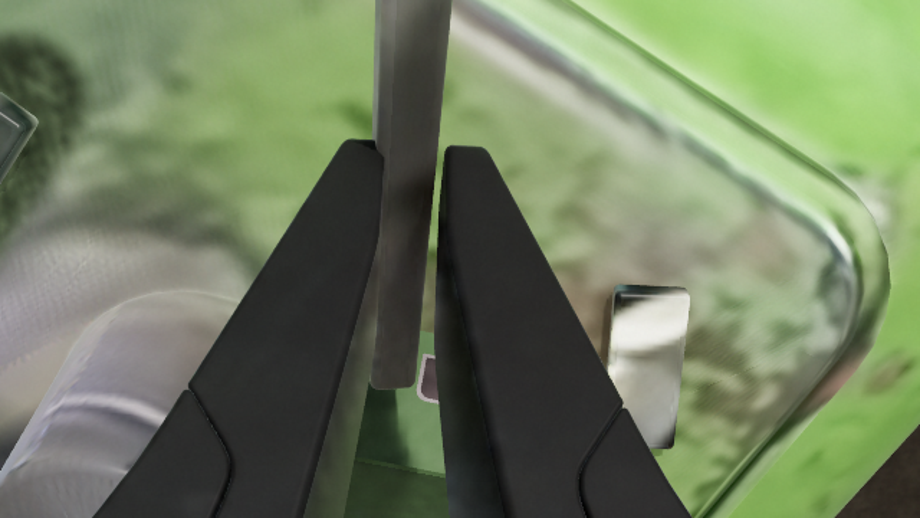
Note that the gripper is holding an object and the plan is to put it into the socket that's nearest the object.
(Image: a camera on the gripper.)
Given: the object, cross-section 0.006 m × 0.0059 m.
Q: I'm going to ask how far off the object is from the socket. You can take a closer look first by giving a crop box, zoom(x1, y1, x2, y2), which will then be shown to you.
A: zoom(240, 248, 510, 518)
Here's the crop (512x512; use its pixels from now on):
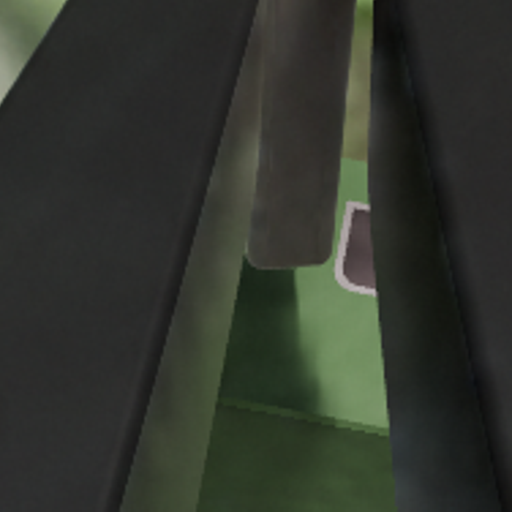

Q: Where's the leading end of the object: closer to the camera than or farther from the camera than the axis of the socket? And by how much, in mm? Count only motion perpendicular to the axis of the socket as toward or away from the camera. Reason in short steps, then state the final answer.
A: Leading end at [286, 237], socket at [390, 253]
Gap along the axis ≈ 8.4 mm
Pushed straight in, it lands at [276, 298]
Its miss has a component of 67.5 px closer to the camera
Scale that way ≈ 11.71 px/mm
Offset = 67.5 / 11.71 = 5.8 mm
Final answer: 5.8 mm closer

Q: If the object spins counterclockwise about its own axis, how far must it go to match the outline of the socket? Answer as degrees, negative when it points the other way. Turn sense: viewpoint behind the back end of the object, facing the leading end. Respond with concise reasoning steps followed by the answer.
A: Across its leading end, its midline runs from [243, 240] to [329, 234]
Matched to the socket, that would run from [244, 230] to [329, 244]
So it's rolled about 15° counterclockwise
Final answer: -15

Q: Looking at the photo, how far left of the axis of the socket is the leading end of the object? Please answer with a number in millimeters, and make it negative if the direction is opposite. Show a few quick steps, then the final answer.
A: Leading end at [286, 237], socket at [390, 253]
Gap along the axis ≈ 8.4 mm
Pushed straight in, it lands at [276, 298]
Its miss has a component of 102.4 px left
Scale that way ≈ 13.53 px/mm
Offset = 102.4 / 13.53 = 7.6 mm
Final answer: 7.6

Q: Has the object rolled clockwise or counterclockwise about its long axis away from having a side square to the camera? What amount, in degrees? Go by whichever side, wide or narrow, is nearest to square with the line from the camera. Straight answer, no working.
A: 8° counterclockwise

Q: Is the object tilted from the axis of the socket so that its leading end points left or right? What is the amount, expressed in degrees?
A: 3° right

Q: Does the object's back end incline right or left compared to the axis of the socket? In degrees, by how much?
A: 3° left
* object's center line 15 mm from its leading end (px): [294, 112]
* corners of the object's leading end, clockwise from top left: [240, 204], [325, 199], [334, 271], [246, 277]
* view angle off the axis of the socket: 32°
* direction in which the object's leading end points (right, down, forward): [-0.09, 0.62, 0.78]
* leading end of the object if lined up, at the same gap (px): [406, 192]
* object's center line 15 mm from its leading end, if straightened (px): [307, 113]
